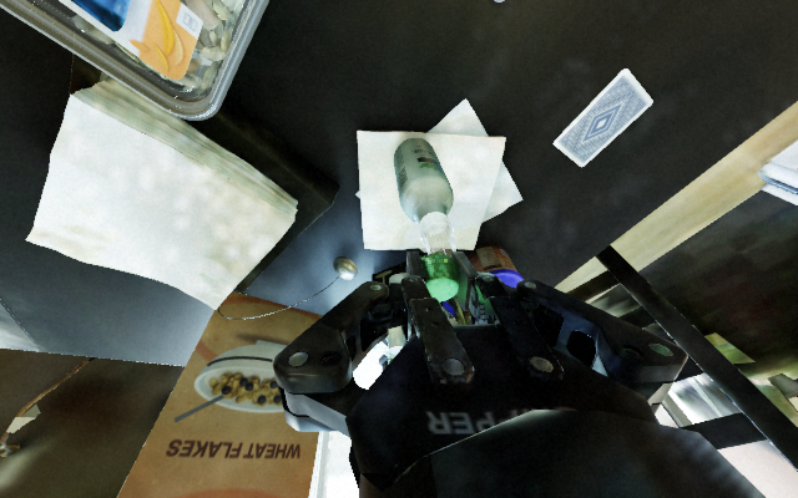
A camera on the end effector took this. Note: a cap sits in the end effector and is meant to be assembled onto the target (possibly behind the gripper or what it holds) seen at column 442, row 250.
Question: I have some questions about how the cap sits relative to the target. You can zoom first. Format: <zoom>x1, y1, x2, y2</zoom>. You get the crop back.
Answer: <zoom>360, 200, 490, 330</zoom>
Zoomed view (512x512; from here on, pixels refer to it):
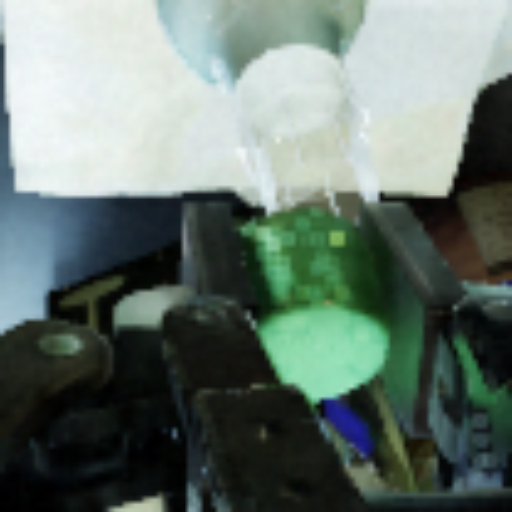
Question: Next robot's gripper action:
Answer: Shift the cap 8.0 mm right and 2.8 mm away from the camera. Then guide it straight on.
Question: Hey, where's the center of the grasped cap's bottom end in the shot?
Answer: x=292, y=262
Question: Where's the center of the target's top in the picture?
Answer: x=323, y=199
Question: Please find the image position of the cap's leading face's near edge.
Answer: x=276, y=209
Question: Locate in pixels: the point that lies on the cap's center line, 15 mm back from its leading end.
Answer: x=308, y=331
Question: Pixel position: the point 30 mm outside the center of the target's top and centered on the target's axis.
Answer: x=362, y=330
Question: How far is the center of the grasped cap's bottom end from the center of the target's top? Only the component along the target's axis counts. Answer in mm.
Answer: 15.1 mm
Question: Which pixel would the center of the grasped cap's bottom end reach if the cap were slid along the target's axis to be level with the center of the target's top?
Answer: x=276, y=200
